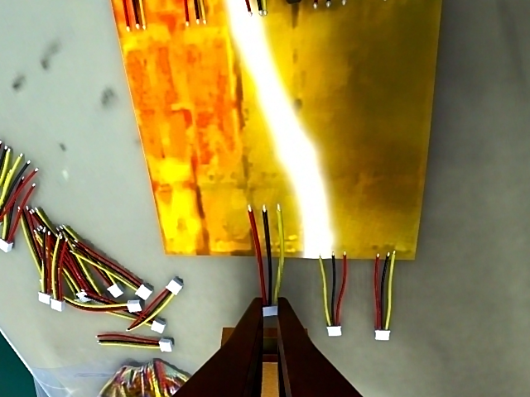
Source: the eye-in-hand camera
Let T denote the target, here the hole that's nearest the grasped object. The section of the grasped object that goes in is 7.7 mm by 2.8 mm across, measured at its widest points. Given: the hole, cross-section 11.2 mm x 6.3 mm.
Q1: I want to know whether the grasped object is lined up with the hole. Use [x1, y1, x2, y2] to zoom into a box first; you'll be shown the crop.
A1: [210, 240, 340, 370]
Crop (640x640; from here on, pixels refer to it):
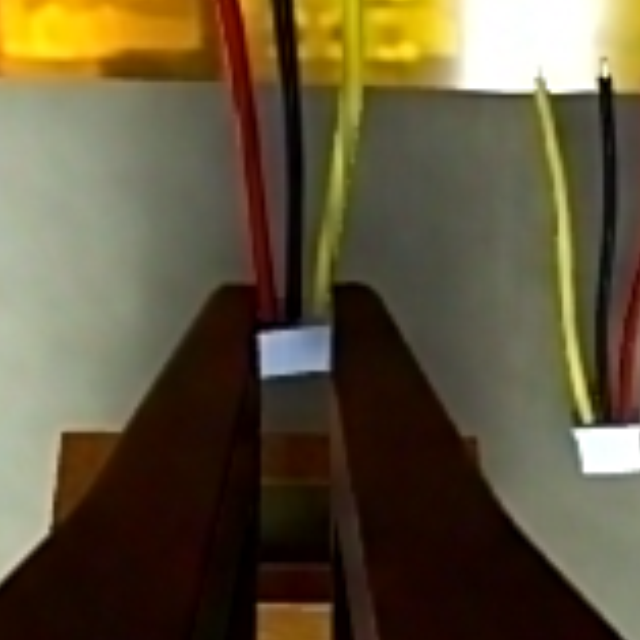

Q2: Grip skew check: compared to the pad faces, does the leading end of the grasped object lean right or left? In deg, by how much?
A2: Left, 2°

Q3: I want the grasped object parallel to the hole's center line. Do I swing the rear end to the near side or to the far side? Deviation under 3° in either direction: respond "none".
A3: none

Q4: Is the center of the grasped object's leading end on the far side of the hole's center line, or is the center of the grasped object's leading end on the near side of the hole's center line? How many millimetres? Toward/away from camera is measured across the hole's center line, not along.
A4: Far side, 4.8 mm

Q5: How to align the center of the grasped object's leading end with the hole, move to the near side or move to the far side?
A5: Near side

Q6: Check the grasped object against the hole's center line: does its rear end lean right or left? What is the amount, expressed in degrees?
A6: Left, 1°

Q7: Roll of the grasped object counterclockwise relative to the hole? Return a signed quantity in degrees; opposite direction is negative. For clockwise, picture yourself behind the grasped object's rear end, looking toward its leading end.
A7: 7

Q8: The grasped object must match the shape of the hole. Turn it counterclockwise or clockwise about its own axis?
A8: Clockwise

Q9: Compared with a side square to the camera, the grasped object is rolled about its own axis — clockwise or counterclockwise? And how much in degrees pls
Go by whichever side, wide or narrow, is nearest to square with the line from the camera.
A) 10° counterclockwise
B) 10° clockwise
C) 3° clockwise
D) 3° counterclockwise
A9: A

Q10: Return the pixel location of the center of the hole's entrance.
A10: (282, 523)

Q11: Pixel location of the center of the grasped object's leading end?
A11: (291, 360)

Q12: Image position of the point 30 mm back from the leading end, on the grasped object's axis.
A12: (300, 97)

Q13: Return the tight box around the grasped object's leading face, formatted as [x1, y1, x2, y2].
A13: [248, 338, 335, 382]

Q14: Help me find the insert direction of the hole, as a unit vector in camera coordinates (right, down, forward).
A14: [-0.03, 0.80, 0.60]

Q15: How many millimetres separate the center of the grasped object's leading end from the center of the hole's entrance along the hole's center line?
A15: 14.9 mm

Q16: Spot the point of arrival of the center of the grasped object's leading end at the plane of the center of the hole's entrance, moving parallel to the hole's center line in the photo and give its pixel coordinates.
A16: (284, 464)

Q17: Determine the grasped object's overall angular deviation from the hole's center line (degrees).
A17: 2°
